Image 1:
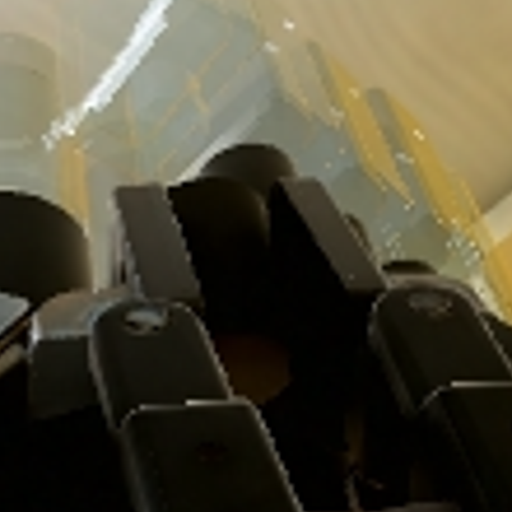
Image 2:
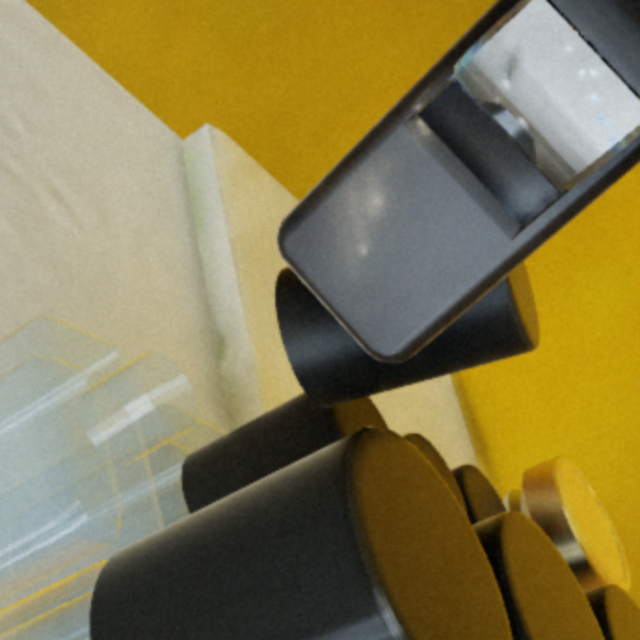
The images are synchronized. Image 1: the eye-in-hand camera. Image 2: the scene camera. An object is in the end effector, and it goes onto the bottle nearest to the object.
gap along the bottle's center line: 2.03 cm
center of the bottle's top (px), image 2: (169, 390)
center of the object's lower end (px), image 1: (202, 221)
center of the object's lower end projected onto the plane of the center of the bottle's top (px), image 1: (186, 146)
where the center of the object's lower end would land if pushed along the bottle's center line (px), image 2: (189, 404)
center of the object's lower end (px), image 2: (307, 337)
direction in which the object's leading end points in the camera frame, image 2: [-0.85, 0.24, 0.47]
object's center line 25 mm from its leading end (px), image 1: (225, 361)
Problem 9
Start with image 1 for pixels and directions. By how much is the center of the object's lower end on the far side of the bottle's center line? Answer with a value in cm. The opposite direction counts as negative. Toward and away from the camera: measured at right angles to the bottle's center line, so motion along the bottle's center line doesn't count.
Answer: 0.37
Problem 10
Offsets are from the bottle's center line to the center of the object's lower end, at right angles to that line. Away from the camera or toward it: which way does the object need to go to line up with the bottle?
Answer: toward
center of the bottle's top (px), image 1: (169, 130)
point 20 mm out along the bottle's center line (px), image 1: (184, 204)
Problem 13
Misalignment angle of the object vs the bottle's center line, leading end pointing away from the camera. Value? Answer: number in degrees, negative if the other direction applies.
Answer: -11.9
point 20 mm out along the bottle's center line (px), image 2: (287, 322)
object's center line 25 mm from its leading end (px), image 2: (497, 278)
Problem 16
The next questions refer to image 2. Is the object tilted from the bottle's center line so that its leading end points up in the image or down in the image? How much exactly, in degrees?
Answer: up, 11.9°
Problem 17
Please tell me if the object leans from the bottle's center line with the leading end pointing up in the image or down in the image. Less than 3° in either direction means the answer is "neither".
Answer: up
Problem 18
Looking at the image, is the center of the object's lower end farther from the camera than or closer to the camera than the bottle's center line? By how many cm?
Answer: farther, 0.29 cm
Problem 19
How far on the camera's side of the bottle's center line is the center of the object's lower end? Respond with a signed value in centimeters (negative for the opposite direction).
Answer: -0.29
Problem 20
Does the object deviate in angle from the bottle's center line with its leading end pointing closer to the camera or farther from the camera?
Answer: closer
